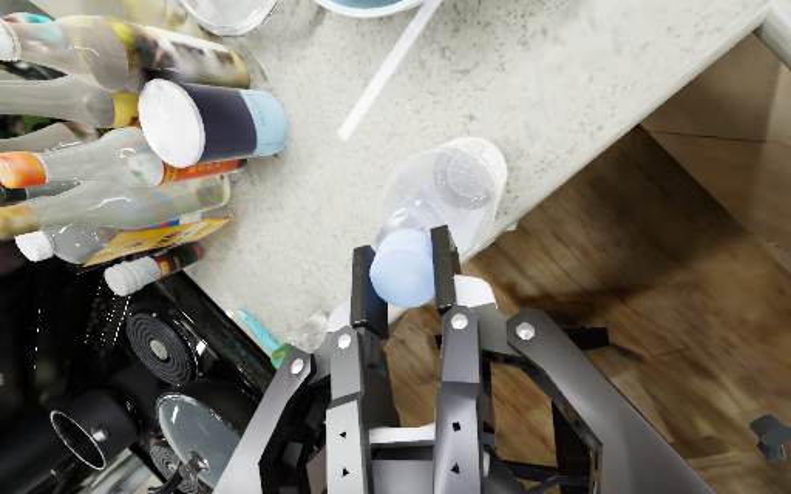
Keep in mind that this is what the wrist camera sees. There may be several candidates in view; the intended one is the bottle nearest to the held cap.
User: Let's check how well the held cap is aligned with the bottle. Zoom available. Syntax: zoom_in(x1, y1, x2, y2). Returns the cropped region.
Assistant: zoom_in(340, 200, 500, 360)
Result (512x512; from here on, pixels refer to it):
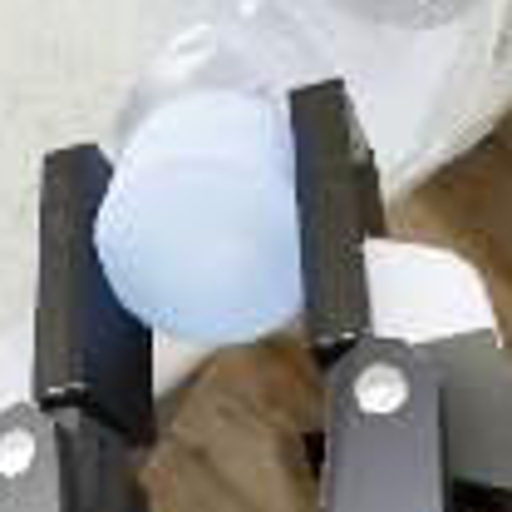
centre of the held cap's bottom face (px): (223, 188)
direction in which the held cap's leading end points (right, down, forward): [0.16, -0.42, 0.90]
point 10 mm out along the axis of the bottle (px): (158, 172)
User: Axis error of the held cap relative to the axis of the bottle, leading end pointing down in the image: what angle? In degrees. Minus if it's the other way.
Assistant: -3
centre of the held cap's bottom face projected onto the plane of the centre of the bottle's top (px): (238, 168)
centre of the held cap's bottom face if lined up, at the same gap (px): (164, 166)
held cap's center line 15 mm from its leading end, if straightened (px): (187, 232)
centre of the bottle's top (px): (182, 148)
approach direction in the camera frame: [0.35, -0.35, 0.87]
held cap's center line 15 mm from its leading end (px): (209, 240)
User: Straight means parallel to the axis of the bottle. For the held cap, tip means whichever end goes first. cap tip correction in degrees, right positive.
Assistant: 12
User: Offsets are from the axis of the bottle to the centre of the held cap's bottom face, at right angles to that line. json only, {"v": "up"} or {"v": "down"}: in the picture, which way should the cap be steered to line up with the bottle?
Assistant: {"v": "up"}
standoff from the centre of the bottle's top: 7.6 mm
